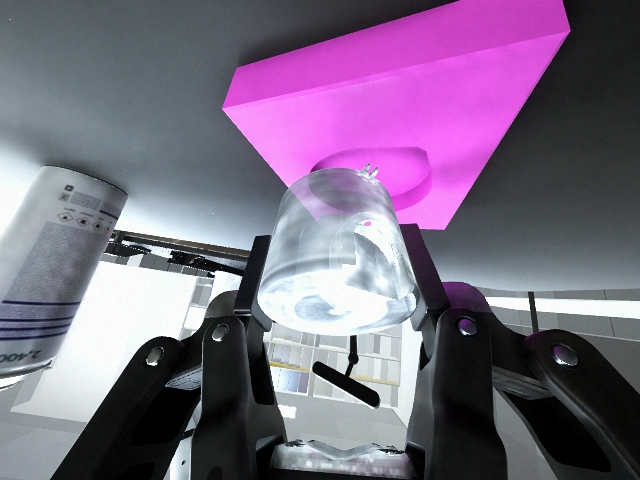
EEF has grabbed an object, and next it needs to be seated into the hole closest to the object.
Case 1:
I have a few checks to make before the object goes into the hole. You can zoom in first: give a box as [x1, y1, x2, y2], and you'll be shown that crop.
[210, 70, 520, 380]
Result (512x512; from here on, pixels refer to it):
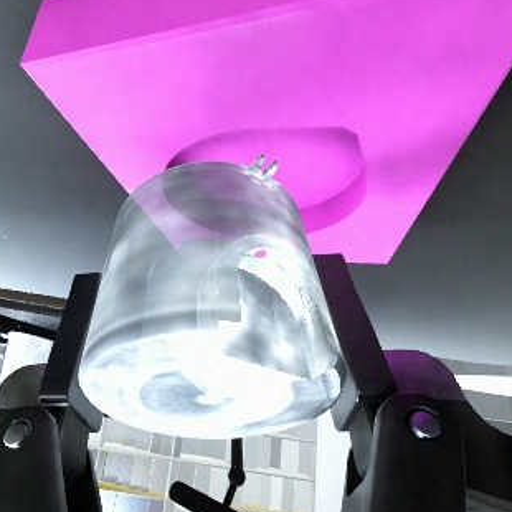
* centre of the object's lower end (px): [210, 241]
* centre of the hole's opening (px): [262, 194]
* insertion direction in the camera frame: [0.15, -0.95, 0.28]
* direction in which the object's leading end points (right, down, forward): [0.03, -0.75, 0.66]
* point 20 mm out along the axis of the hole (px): [256, 254]
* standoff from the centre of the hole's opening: 15.4 mm
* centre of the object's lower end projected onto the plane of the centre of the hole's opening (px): [215, 198]
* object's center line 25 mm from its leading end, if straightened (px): [199, 318]
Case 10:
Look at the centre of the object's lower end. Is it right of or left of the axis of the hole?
left
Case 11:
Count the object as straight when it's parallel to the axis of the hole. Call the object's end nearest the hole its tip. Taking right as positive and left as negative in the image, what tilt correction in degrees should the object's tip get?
8.2°
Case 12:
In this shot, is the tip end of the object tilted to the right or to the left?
It's tilted to the left.
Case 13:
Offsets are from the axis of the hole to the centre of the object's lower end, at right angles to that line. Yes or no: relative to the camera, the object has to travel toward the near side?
Yes
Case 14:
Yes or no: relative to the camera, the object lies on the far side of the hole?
Yes
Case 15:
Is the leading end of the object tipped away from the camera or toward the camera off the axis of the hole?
away
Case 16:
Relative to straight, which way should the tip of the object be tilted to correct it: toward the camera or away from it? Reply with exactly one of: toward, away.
toward
